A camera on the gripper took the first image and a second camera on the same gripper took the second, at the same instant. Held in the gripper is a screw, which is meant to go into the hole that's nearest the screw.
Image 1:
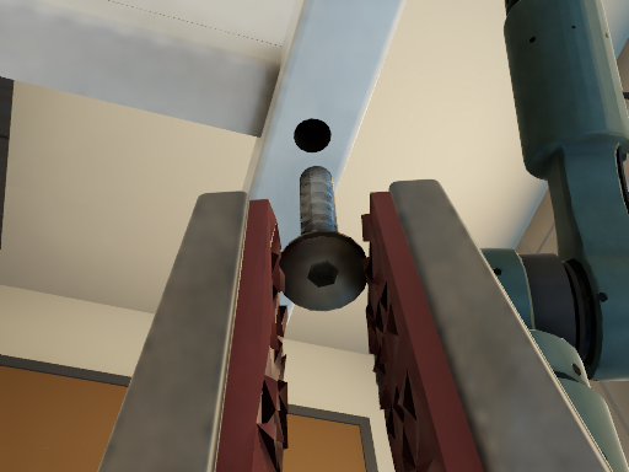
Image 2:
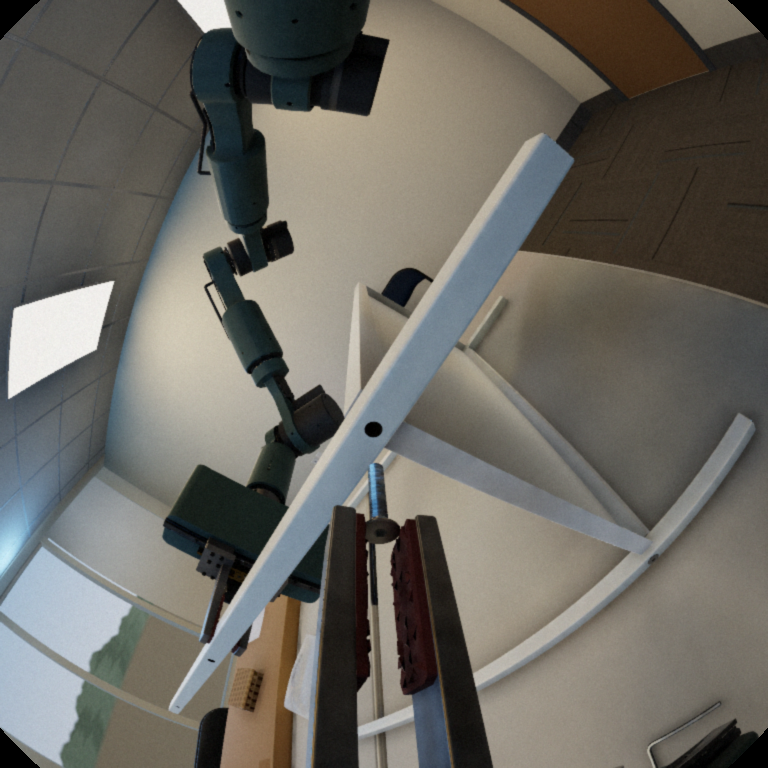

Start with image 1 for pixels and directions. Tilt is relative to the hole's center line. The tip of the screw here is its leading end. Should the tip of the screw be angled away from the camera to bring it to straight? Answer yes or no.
no
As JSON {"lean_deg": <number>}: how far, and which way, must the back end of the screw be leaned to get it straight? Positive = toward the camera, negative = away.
{"lean_deg": -5.9}
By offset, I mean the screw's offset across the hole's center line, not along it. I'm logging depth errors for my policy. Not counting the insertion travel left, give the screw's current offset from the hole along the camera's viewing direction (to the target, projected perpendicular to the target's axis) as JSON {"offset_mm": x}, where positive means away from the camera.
{"offset_mm": -2.7}
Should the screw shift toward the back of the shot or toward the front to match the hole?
Toward the back
